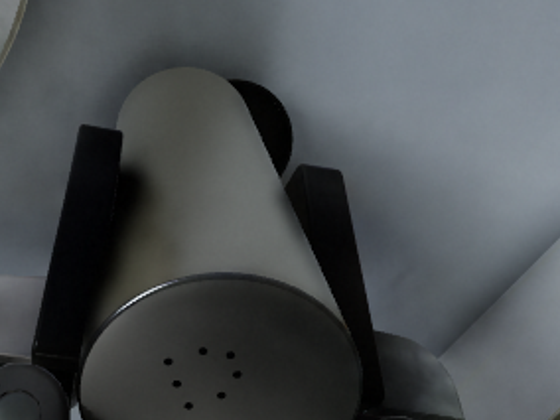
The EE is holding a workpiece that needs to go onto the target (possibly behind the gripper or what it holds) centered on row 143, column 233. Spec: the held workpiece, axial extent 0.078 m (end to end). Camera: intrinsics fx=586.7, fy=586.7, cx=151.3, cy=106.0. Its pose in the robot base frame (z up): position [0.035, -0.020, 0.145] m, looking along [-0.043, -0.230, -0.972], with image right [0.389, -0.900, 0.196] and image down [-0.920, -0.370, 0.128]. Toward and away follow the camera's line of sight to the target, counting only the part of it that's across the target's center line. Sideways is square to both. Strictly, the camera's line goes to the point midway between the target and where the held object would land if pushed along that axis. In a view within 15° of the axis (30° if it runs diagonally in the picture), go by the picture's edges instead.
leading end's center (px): (183, 132)
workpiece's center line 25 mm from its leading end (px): (190, 180)
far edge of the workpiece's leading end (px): (237, 166)
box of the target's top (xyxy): [170, 79, 293, 206]
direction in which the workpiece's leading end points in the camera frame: [0.00, -0.33, 0.94]
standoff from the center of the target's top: 8 mm
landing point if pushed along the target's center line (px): (175, 126)
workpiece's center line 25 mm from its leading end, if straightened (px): (216, 154)
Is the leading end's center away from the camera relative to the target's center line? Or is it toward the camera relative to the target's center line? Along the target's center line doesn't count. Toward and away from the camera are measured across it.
toward
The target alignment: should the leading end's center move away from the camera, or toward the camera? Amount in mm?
away, 15 mm
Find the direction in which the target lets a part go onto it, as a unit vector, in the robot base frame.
[0.00, 0.00, -1.00]
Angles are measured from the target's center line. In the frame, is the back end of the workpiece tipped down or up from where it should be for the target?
down
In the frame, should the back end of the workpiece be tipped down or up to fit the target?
up
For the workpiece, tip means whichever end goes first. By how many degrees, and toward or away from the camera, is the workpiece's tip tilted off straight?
3.1 degrees, away from the camera.
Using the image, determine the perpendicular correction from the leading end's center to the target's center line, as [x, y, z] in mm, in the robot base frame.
[1.5, -15.9, 0.0]
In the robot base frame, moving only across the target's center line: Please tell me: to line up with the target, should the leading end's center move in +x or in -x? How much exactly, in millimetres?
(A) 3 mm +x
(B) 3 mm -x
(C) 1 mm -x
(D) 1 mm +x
D
